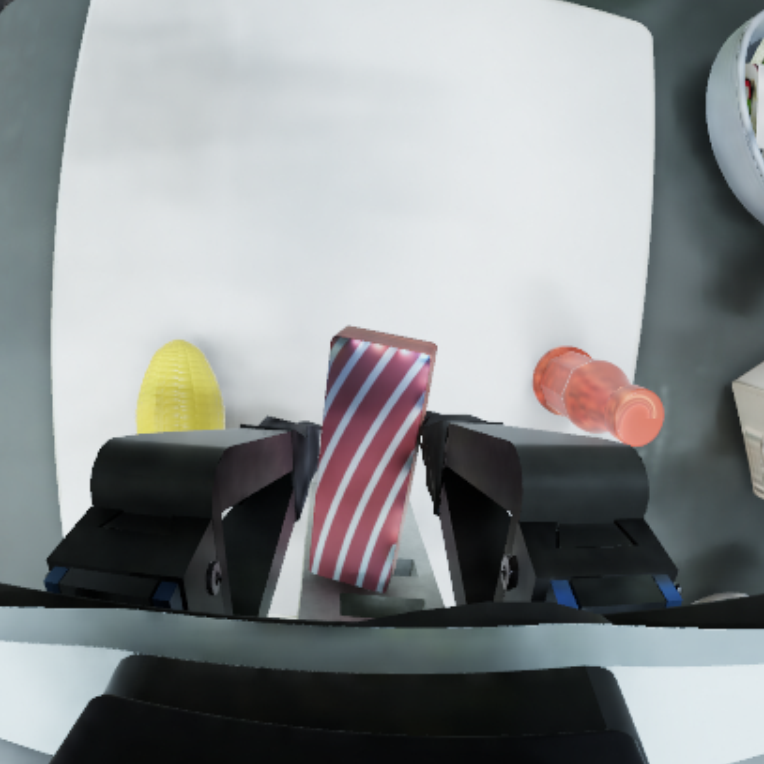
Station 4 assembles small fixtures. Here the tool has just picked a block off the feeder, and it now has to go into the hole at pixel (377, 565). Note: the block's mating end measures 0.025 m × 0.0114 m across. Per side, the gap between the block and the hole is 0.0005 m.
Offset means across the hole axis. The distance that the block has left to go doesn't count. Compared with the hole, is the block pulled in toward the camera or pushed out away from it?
Pulled in

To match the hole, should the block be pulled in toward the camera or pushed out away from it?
Pushed out

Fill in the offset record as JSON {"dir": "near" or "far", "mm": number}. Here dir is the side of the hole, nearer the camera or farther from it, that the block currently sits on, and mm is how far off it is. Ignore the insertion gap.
{"dir": "near", "mm": 12}

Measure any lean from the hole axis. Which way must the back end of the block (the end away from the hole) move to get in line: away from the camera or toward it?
Away from the camera

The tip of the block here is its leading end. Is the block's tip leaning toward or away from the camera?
It's leaning away from the camera.

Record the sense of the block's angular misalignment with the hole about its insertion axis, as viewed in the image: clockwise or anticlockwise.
clockwise

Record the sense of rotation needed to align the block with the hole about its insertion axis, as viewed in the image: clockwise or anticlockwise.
anticlockwise

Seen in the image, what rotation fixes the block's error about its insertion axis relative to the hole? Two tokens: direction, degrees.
anticlockwise 17

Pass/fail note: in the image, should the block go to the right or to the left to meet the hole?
To the right

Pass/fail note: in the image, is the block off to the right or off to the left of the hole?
Off to the left

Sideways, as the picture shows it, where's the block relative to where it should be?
Too far left

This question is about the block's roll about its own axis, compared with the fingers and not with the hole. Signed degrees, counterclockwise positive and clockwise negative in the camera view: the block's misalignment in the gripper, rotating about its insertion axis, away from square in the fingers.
-14°

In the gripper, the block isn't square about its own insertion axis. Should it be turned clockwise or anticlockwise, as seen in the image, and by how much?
anticlockwise, 14°

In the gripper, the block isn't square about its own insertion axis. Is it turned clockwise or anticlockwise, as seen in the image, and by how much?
clockwise, 14°
